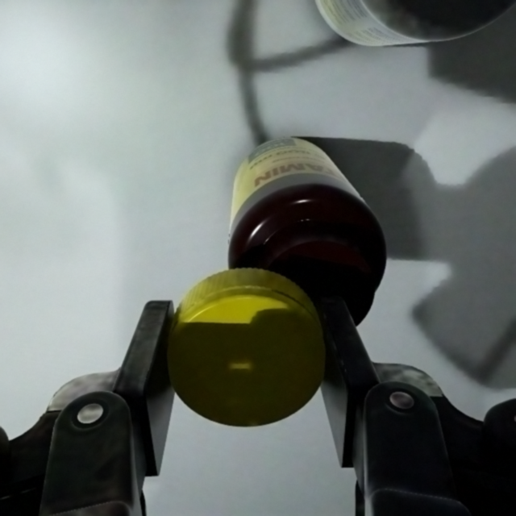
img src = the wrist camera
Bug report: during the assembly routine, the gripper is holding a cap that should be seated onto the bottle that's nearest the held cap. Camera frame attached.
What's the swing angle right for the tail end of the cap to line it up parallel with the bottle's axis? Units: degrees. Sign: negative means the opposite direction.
-0.8
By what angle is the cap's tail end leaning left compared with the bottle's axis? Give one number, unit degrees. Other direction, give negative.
-0.8
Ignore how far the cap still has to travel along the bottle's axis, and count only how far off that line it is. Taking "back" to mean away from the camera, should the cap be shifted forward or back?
forward
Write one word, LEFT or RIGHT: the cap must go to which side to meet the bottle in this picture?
RIGHT
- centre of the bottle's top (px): (316, 294)
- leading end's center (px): (246, 334)
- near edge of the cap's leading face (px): (234, 267)
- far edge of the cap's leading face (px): (256, 392)
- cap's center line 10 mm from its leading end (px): (246, 356)
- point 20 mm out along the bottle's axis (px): (329, 336)
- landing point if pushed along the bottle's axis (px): (246, 323)
